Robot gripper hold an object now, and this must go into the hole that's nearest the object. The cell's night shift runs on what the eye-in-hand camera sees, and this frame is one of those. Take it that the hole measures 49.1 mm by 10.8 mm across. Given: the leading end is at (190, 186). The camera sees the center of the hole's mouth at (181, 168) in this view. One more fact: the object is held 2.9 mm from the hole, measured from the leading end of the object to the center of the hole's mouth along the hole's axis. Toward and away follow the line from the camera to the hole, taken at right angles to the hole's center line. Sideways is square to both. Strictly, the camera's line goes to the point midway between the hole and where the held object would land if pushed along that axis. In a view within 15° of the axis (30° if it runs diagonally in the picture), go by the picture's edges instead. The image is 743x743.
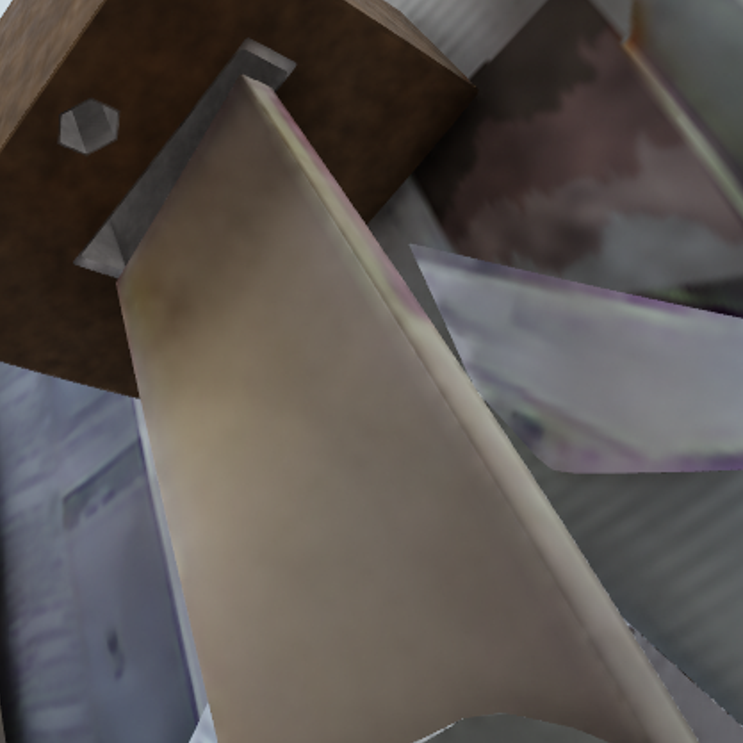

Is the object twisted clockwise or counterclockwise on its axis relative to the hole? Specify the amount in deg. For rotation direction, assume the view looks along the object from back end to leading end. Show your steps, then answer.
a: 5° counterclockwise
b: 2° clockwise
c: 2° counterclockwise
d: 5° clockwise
Across its leading end, its midline runs from (129, 283) to (256, 79)
Matched to the hole, that would run from (121, 279) to (264, 84)
So it's rolled about 5° counterclockwise
So: a
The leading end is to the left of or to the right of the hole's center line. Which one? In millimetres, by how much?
Right, 0.1 mm
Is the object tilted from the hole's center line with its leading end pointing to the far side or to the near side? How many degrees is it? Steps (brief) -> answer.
If it were straight, the object would be seen about 42° from end-on
It's seen about 31° from end-on
Its back end leans 42 - 31 = 11° to the near side, so its leading end points to the far side
So: Far side, 11°
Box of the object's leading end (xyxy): [114, 71, 271, 288]
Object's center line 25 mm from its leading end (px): (222, 264)
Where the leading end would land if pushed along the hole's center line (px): (185, 176)
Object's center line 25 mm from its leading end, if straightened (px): (237, 283)
